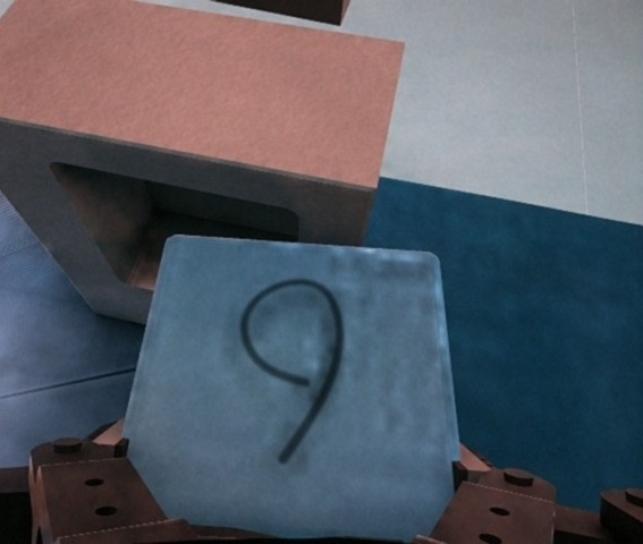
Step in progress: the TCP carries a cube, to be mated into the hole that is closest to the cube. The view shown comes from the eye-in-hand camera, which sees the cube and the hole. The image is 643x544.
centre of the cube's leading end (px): (296, 299)
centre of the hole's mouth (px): (190, 254)
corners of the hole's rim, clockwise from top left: (44, 159), (299, 209), (294, 322), (119, 282)
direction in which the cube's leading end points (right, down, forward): [0.06, -0.88, 0.47]
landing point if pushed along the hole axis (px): (303, 274)
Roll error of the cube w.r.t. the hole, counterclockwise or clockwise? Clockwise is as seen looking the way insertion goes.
clockwise
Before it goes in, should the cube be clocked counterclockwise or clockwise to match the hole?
counterclockwise
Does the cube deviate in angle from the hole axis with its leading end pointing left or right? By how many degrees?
10° left
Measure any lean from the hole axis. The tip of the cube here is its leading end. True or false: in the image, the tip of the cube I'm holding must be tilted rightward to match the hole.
True
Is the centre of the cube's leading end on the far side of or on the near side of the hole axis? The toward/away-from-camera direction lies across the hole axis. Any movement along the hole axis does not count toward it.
near side
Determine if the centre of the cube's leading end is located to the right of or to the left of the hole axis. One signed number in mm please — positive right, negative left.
37.1
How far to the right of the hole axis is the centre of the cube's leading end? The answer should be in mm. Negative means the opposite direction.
37.1
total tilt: 10°
